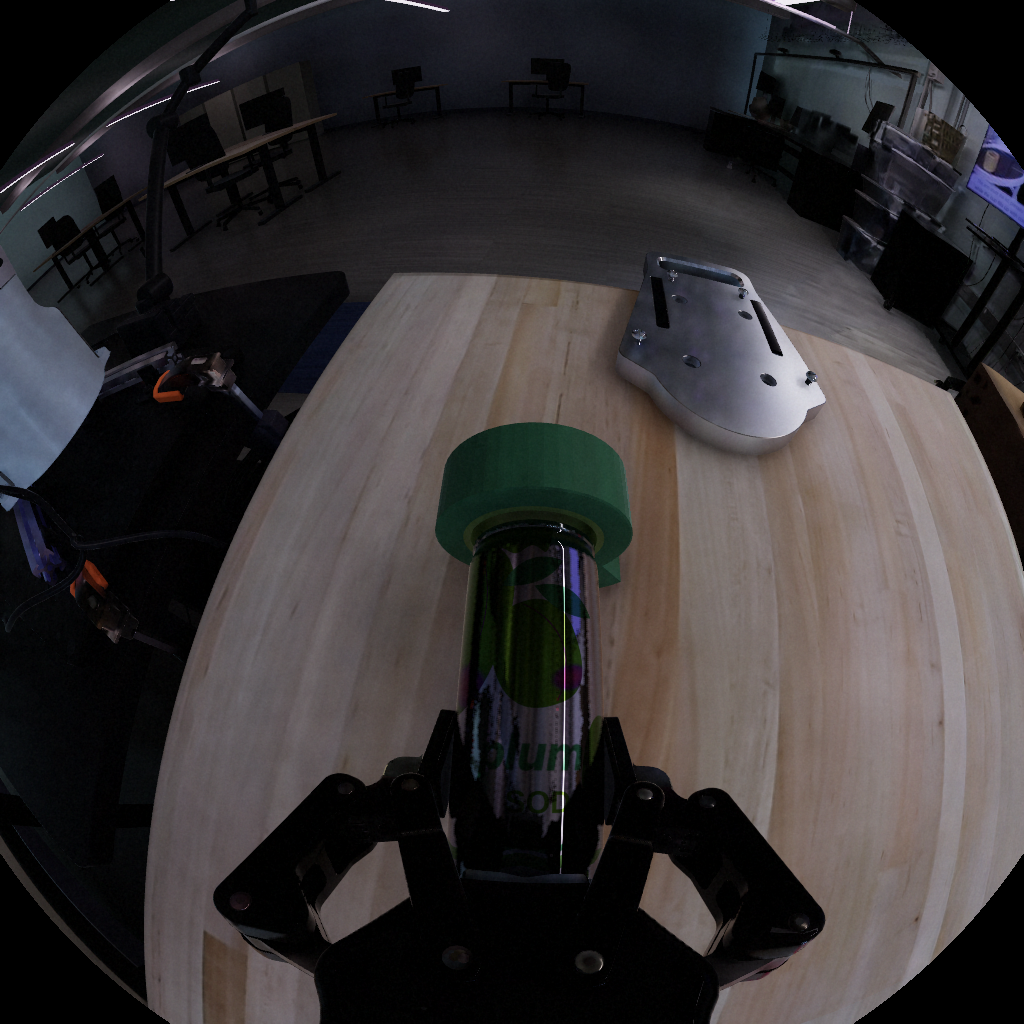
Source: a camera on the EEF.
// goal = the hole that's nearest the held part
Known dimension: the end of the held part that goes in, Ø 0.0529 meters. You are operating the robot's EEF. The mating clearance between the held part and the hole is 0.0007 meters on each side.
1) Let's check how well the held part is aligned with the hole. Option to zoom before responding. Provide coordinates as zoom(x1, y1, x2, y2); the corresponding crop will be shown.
zoom(280, 420, 820, 960)
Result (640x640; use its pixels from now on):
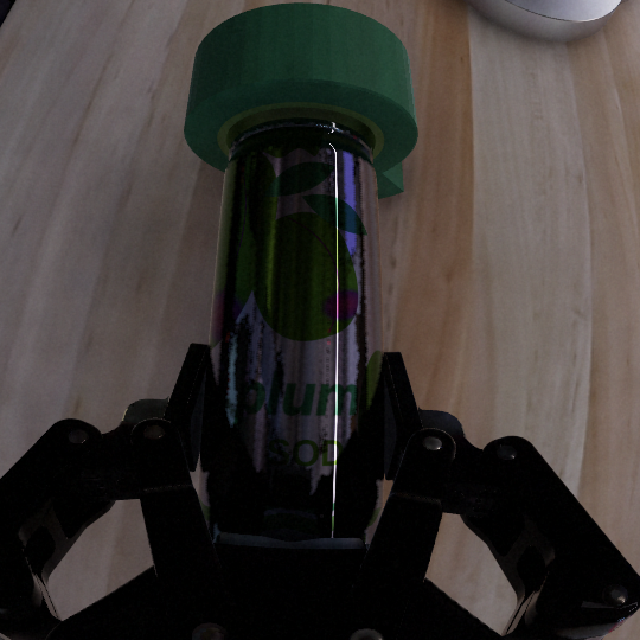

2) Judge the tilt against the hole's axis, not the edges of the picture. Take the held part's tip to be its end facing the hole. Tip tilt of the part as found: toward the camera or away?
As found, the tip is tilted 5° away from the camera.

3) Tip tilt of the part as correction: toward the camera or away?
As correction, the tip should be tilted 5° toward the camera.

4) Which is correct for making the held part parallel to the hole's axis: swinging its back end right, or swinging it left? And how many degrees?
0 degrees

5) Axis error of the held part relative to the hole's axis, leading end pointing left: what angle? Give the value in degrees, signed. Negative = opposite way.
0

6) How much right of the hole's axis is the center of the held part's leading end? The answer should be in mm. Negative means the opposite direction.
+0.1

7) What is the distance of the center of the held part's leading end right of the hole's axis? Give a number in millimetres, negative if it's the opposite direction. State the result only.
+0.1

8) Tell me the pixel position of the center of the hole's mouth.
(300, 145)

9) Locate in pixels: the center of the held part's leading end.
(300, 156)

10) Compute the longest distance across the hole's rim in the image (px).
150 px

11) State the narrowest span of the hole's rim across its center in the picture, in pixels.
67 px

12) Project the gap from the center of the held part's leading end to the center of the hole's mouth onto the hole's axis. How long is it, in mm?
4.8 mm

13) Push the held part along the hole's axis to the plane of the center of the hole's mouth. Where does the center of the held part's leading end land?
(301, 145)

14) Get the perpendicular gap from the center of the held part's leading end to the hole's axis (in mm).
0.2 mm
